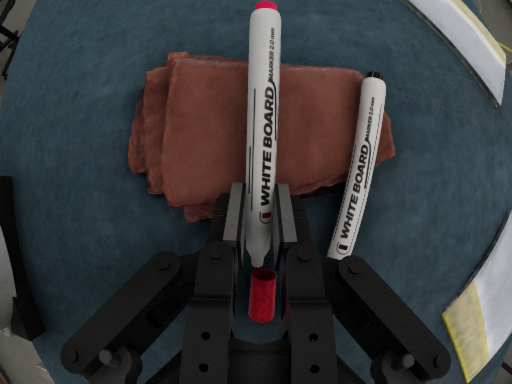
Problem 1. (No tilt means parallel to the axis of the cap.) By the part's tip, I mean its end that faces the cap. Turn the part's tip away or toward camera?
toward
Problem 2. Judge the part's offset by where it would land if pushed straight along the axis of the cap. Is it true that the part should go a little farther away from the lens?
Yes
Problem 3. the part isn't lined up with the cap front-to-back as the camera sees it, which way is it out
forward, toward the camera
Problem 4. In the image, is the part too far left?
Yes
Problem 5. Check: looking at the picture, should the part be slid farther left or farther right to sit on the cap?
Farther right
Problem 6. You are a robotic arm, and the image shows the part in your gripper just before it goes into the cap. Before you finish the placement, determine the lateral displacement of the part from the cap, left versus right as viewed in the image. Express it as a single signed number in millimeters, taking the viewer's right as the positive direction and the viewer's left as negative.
-4.1 mm
